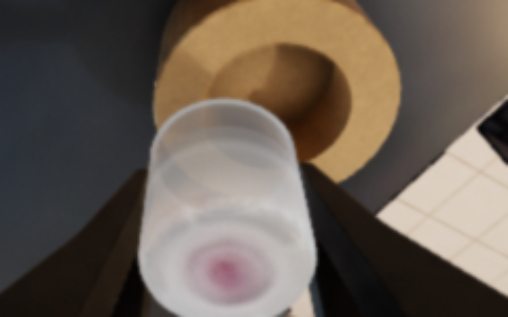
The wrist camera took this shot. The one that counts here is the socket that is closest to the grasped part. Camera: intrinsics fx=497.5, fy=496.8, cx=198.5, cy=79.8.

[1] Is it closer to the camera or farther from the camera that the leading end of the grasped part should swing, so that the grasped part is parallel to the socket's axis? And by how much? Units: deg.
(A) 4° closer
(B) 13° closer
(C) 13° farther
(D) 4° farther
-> A

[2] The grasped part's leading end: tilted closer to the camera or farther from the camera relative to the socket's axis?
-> farther

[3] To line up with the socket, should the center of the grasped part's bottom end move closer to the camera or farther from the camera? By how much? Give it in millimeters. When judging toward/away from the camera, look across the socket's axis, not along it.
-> closer, 3 mm

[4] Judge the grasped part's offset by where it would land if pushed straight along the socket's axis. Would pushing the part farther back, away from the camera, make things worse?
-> Yes

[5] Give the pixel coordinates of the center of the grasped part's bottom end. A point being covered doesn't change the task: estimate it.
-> [222, 161]

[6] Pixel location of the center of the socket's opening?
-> [275, 110]

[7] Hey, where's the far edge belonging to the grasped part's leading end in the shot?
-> [232, 217]

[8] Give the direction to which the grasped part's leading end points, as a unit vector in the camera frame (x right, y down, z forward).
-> [0.02, -0.44, 0.90]

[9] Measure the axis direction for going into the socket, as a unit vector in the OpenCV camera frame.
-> [0.00, -0.50, 0.87]

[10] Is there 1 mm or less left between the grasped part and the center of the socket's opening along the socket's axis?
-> no

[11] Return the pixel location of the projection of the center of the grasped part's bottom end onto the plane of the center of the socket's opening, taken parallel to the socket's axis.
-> [220, 129]

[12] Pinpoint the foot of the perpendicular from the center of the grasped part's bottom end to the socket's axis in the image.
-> [283, 141]
